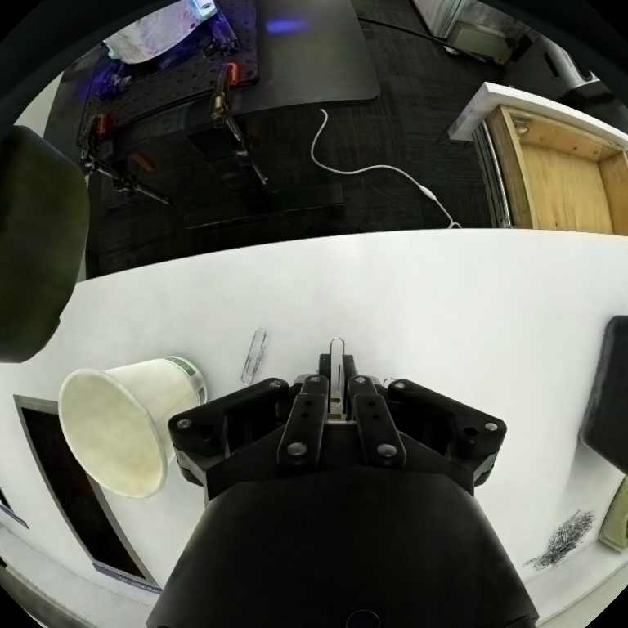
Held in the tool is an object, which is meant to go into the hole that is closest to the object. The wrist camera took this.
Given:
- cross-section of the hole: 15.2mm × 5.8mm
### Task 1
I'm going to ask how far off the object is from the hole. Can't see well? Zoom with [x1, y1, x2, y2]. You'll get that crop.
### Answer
[280, 350, 380, 450]
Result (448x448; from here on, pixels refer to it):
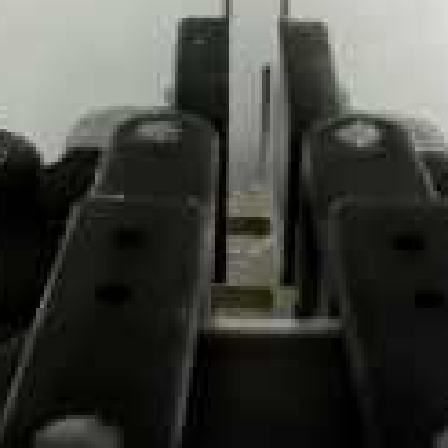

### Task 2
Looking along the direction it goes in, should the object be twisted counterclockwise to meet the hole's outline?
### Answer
No.

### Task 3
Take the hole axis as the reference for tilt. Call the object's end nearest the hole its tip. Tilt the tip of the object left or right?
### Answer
Left

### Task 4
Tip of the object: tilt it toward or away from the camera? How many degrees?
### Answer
Away, 6°

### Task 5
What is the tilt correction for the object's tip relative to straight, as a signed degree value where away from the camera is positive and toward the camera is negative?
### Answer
+6°

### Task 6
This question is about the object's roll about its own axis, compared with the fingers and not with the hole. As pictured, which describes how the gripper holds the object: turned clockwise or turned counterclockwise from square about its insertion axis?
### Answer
It's held turned counterclockwise from square.

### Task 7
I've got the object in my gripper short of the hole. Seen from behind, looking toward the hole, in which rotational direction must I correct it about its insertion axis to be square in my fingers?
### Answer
Clockwise
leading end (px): (245, 258)
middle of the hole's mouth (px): (226, 297)
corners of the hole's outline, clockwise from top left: (177, 282), (275, 288), (276, 311), (175, 305)
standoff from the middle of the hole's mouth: 7 mm
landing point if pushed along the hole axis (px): (241, 295)
